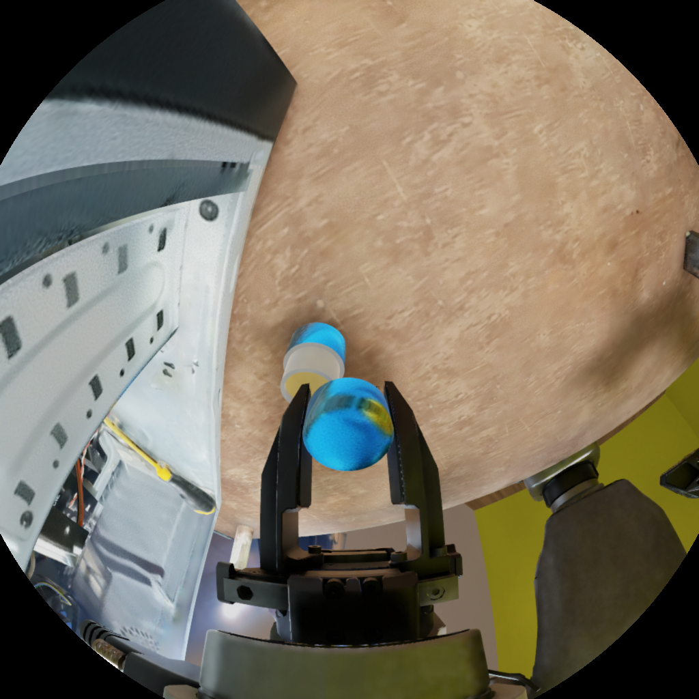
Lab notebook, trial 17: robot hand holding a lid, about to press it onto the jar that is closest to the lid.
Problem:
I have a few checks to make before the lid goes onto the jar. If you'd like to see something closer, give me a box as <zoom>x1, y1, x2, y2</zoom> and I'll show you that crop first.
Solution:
<zoom>190, 290, 420, 520</zoom>
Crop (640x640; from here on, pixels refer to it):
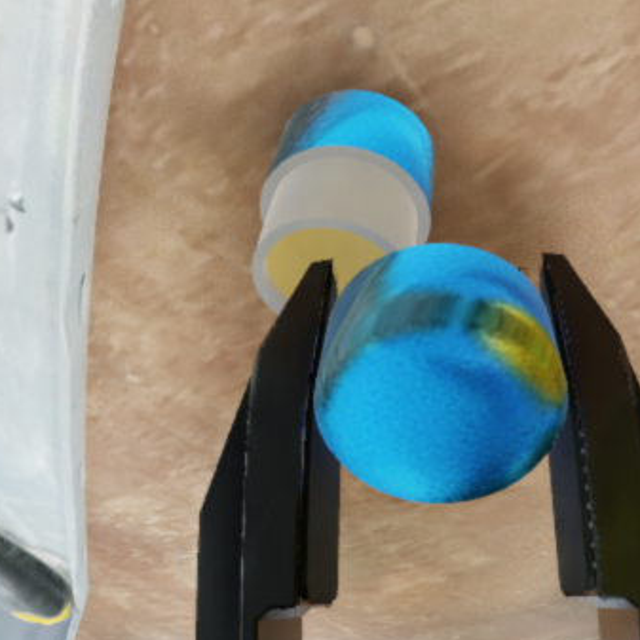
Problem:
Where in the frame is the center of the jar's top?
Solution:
(330, 281)
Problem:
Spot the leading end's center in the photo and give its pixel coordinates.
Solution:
(439, 341)
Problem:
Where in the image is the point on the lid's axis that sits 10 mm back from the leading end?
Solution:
(440, 380)
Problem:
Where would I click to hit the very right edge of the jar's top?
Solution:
(412, 292)
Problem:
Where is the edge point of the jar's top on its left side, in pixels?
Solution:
(250, 269)
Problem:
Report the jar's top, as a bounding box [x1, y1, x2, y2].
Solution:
[252, 218, 411, 335]
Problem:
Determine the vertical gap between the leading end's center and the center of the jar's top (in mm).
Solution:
14.3
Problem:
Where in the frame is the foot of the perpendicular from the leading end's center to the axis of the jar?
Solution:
(317, 345)
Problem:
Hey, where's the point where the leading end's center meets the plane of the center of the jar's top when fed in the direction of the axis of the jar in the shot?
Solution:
(442, 276)
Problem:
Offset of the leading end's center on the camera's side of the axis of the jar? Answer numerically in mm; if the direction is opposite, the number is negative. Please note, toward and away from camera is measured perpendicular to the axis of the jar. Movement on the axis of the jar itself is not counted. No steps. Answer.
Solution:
4.5
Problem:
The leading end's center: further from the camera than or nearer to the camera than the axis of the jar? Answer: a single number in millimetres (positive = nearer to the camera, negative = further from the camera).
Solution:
4.5
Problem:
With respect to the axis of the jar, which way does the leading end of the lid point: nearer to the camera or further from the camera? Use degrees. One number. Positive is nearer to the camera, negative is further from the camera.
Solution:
-15
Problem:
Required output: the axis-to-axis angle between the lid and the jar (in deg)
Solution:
15
